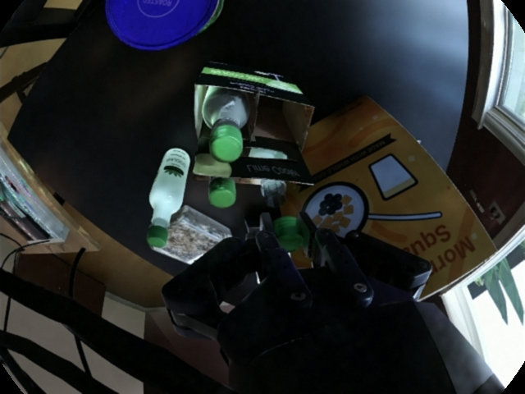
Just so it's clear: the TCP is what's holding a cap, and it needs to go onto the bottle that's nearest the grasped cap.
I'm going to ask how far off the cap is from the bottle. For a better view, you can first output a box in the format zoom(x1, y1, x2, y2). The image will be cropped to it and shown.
zoom(240, 150, 350, 260)
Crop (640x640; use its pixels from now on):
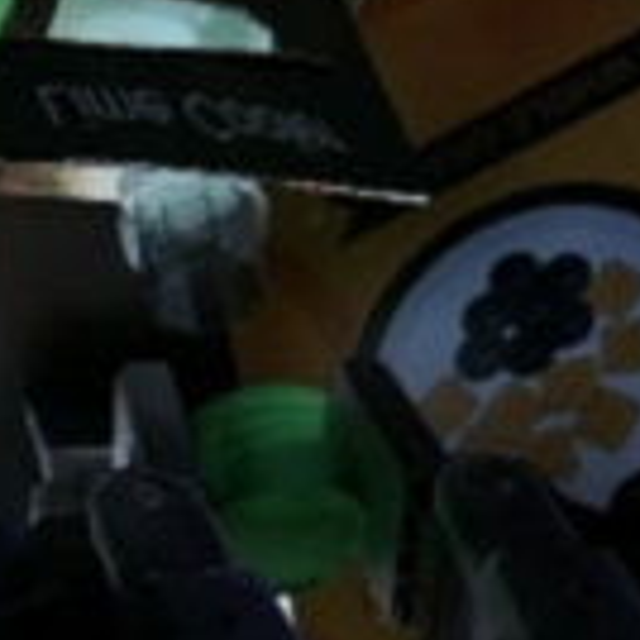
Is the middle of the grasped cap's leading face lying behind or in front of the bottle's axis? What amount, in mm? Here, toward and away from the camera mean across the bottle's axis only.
In front, 11 mm
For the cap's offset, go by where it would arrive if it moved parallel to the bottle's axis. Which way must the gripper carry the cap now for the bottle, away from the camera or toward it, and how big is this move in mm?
Away from the camera, 11 mm.
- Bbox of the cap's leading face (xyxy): [167, 379, 350, 501]
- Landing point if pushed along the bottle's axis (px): (215,246)
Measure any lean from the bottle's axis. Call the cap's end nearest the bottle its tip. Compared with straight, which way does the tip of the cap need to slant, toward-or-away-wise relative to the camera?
Toward the camera
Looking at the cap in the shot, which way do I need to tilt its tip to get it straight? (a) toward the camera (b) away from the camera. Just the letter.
a
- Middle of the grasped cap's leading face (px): (259,443)
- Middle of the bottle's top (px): (208,294)
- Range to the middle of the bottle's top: 20.2 cm
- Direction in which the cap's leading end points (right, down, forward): [-0.08, -0.67, 0.74]
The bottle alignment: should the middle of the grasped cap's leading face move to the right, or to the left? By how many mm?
Left, 3 mm
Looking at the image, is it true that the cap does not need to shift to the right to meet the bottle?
Yes
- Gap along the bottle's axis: 38 mm
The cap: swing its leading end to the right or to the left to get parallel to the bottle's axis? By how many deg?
Left, 1 deg
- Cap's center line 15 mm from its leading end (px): (277,532)
